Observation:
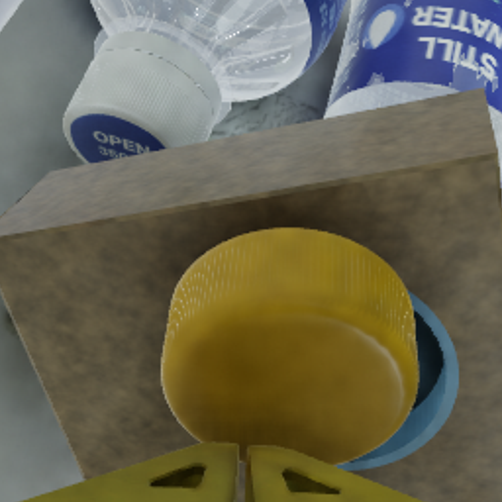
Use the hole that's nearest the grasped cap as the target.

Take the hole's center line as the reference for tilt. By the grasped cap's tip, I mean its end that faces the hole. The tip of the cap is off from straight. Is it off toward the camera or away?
toward
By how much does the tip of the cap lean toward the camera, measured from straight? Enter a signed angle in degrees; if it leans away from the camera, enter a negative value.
9°
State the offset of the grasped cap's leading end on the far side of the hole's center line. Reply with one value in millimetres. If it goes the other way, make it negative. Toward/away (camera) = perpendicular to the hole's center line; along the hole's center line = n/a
-13.6
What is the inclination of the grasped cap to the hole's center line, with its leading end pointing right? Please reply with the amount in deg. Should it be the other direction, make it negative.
-8
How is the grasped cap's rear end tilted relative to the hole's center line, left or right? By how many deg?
8° right
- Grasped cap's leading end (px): (289, 326)
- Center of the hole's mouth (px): (328, 376)
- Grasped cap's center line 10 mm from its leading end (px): (287, 383)
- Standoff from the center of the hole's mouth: 10.1 mm
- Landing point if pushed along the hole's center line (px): (300, 287)
